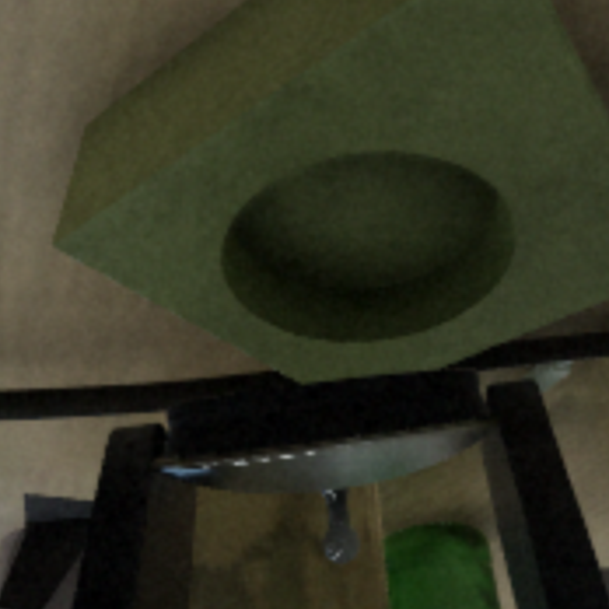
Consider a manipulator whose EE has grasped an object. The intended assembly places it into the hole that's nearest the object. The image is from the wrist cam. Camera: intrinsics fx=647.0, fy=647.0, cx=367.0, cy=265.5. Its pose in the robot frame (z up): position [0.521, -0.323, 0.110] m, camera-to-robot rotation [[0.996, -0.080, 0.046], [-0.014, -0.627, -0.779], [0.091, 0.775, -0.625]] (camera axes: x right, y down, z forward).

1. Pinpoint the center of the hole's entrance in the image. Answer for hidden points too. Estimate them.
x=370, y=263

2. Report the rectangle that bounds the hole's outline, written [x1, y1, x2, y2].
[221, 152, 515, 342]

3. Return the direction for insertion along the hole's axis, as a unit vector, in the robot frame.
[0.00, 0.00, -1.00]

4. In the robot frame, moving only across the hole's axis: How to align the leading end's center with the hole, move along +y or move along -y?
-y

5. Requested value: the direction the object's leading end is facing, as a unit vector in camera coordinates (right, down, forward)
[-0.12, -0.97, 0.22]

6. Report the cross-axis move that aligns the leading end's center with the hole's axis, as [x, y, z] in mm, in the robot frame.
[9.6, -7.0, 0.0]

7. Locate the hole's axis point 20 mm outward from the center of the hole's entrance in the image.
x=381, y=354

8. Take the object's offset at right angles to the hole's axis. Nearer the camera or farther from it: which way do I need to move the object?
Farther from it.

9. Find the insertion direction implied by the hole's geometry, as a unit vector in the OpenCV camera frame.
[-0.09, -0.78, 0.63]

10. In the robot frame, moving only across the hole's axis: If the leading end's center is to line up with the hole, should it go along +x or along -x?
+x

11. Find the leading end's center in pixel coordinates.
x=325, y=389

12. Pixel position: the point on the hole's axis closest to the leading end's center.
x=387, y=405

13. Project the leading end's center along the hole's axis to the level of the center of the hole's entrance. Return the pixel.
x=317, y=243

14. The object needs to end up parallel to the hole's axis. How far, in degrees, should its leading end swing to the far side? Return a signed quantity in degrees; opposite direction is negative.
26

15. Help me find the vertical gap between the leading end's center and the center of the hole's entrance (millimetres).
29.4 mm
